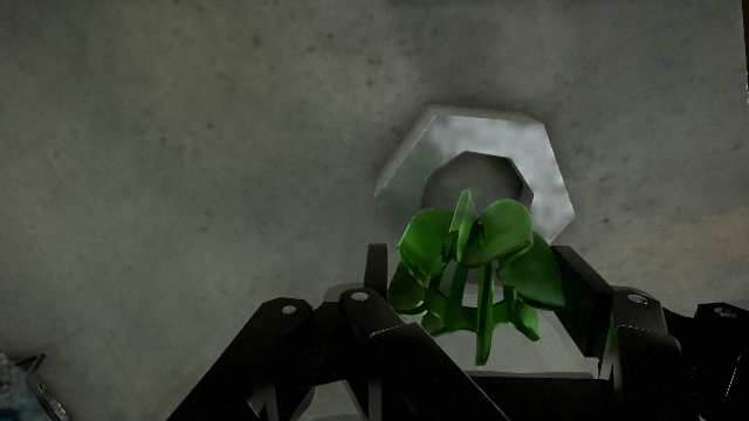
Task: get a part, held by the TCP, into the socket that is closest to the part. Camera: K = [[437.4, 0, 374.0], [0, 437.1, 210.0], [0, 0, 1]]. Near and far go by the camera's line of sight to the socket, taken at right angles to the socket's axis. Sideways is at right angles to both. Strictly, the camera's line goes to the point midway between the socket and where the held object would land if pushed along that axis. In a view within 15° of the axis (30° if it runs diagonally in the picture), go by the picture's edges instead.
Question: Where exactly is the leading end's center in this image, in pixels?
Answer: (479, 222)
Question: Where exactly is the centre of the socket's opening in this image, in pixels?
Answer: (474, 207)
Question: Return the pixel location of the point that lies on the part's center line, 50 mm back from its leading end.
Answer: (467, 305)
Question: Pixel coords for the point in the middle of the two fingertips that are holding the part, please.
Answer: (463, 263)
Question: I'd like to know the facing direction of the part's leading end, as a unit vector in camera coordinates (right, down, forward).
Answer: [0.27, -0.53, 0.80]
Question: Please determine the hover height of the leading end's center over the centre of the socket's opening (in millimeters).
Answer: 12.9 mm
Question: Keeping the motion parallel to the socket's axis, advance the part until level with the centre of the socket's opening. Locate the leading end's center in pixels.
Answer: (474, 212)
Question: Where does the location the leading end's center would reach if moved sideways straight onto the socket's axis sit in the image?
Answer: (479, 217)
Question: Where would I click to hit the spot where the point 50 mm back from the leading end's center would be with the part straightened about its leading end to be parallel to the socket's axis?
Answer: (508, 279)
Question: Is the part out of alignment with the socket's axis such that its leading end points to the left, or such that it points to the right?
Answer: right
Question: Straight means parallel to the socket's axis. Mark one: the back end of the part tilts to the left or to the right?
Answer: left
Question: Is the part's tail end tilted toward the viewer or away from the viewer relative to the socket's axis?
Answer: away
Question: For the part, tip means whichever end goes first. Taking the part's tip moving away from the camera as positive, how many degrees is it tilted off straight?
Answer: -5°
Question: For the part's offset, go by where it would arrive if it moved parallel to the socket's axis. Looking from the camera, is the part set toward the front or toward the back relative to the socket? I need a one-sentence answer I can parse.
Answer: It is set toward the back.
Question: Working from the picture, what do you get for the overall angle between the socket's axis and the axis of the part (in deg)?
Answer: 19 deg
